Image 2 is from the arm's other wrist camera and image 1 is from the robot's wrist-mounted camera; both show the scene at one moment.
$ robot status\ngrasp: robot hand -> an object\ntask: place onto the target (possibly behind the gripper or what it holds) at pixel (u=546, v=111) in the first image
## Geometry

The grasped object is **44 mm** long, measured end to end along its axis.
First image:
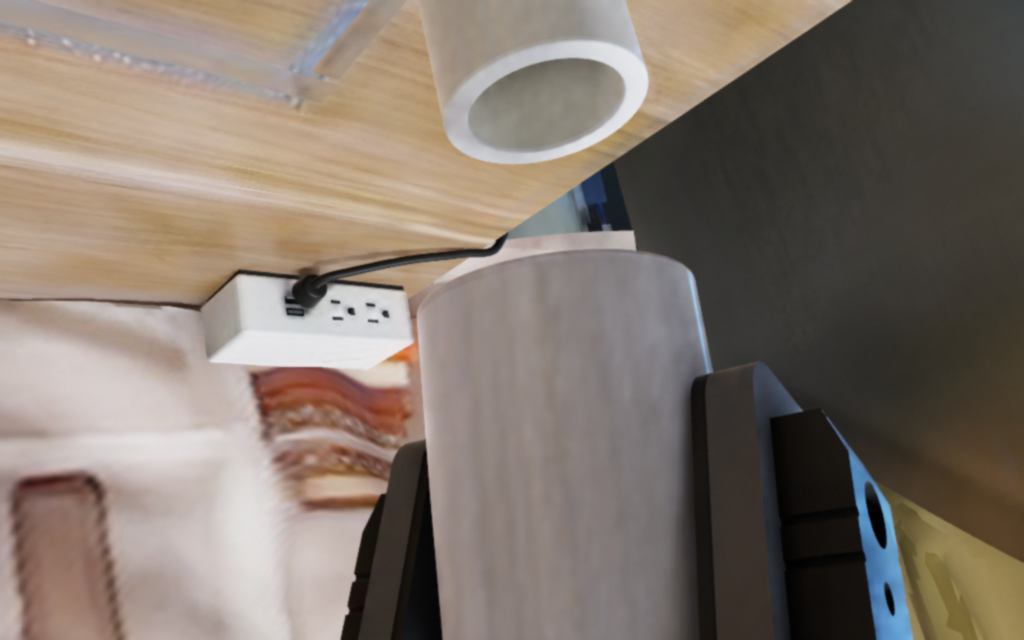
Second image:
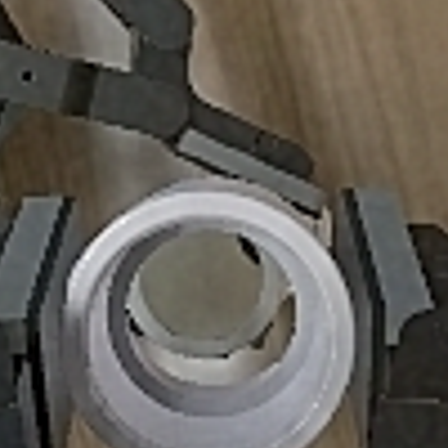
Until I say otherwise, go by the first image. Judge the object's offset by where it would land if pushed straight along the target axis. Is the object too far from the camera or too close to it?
Too far from the camera, by 1.9 mm.
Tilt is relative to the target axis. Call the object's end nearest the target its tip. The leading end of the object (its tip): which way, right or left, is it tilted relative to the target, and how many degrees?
Right, 6°
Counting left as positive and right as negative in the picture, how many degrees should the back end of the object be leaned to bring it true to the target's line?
-6°
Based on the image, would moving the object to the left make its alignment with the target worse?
Yes
